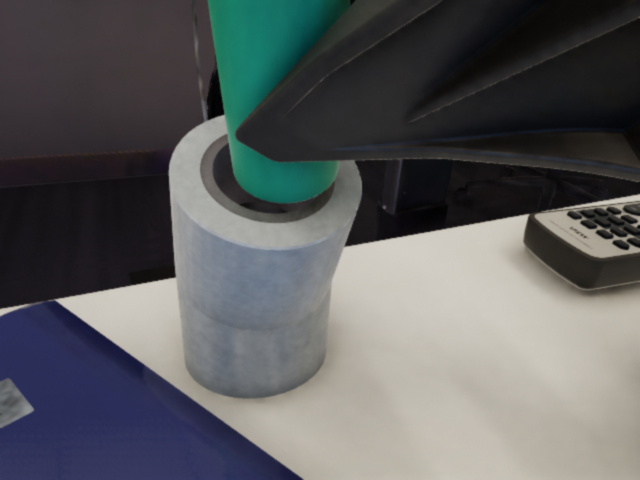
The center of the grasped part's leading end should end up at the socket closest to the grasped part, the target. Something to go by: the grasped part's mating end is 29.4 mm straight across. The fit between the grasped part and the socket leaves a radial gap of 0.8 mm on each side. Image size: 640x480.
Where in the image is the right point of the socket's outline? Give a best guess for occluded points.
(323, 181)
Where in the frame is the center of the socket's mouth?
(268, 171)
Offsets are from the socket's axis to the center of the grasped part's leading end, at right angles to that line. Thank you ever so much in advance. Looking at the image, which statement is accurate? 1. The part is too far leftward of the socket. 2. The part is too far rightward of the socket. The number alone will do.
2
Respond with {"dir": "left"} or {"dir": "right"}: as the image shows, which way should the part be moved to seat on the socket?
{"dir": "left"}
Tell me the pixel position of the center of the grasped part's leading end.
(286, 166)
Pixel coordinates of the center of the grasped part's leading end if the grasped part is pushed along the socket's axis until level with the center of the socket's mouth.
(284, 173)
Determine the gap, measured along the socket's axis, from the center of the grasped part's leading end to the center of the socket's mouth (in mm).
2.6
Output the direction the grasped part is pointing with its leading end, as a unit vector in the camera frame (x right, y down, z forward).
[-0.01, 0.63, 0.78]
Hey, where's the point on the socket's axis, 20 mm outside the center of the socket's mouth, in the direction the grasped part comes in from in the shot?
(277, 114)
